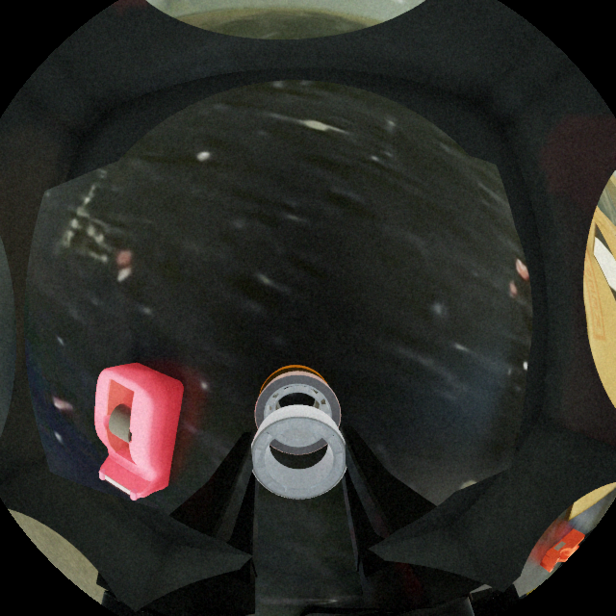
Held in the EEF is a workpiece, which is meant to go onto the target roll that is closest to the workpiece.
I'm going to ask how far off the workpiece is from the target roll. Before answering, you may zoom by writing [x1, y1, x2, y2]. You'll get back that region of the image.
[220, 340, 410, 530]
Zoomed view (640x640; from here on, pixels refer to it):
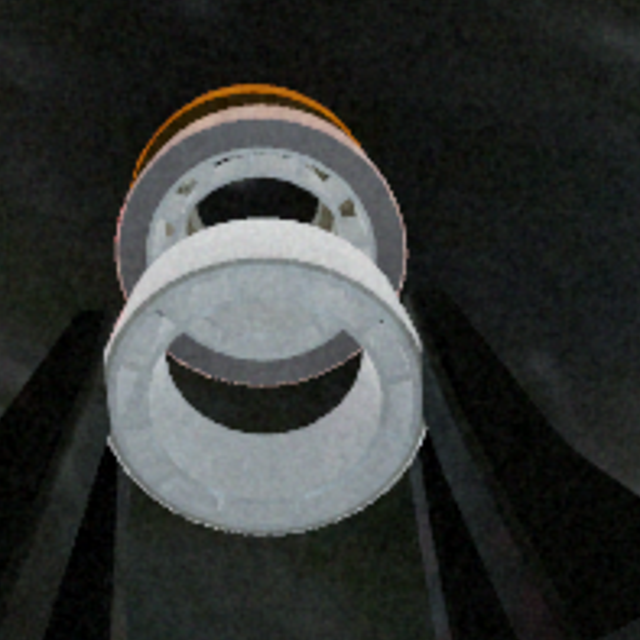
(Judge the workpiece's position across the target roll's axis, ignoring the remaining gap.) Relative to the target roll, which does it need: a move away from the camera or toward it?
toward
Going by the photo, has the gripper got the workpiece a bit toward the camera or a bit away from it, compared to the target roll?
A bit away from the camera, 7.2 mm.
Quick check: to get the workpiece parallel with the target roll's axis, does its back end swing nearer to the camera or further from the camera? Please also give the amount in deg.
0°
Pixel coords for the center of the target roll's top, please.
(261, 257)
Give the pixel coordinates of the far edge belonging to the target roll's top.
(261, 388)
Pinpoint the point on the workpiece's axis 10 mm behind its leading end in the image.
(264, 382)
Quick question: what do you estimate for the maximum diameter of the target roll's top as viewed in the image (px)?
292 px
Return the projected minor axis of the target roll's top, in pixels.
270 px
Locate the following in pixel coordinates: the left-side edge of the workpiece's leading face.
(120, 346)
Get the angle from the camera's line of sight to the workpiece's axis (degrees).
22°
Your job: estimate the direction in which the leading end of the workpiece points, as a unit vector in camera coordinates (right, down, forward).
[-0.04, 0.16, 0.99]
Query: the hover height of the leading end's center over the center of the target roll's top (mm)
20.4 mm
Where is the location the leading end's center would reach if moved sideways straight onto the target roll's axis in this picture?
(260, 300)
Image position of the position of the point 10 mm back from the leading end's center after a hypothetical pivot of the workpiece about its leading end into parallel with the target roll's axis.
(264, 381)
